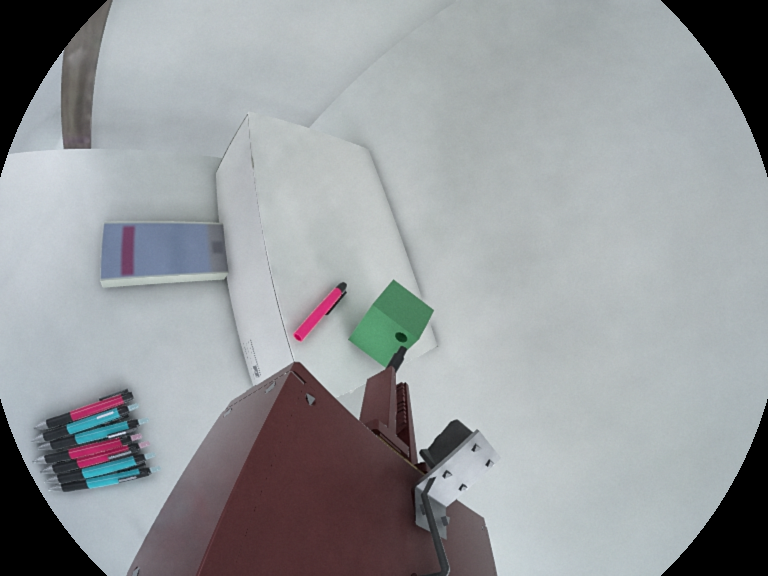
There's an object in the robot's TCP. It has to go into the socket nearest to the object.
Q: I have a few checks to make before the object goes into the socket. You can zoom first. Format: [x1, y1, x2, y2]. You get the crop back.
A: [360, 280, 460, 380]
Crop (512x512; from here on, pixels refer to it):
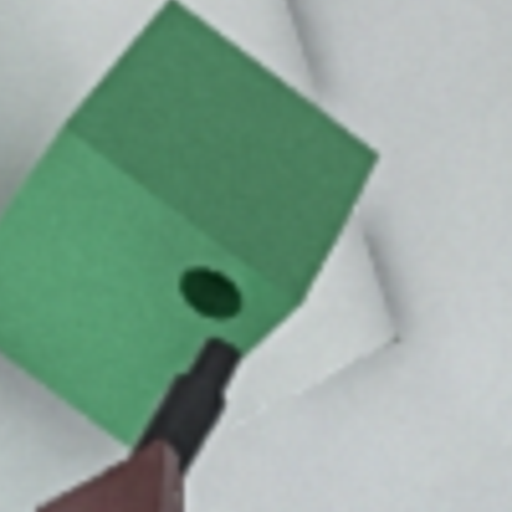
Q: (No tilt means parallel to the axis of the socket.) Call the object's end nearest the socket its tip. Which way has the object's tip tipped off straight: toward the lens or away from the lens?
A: Toward the lens, by 8°.
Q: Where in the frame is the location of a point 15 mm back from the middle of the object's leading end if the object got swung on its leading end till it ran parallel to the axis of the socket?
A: (185, 416)
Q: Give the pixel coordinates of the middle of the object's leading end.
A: (223, 351)
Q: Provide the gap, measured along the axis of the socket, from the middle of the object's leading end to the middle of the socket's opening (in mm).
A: 9.2 mm
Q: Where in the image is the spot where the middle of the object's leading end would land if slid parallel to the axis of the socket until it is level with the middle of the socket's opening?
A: (244, 314)
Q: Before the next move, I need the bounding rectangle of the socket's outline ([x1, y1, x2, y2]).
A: [179, 266, 243, 320]
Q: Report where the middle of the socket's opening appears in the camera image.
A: (210, 294)
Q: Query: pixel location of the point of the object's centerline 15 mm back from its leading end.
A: (182, 423)
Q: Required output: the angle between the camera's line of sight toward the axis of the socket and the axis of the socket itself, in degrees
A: 48°
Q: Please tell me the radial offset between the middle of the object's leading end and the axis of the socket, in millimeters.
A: 6.5 mm
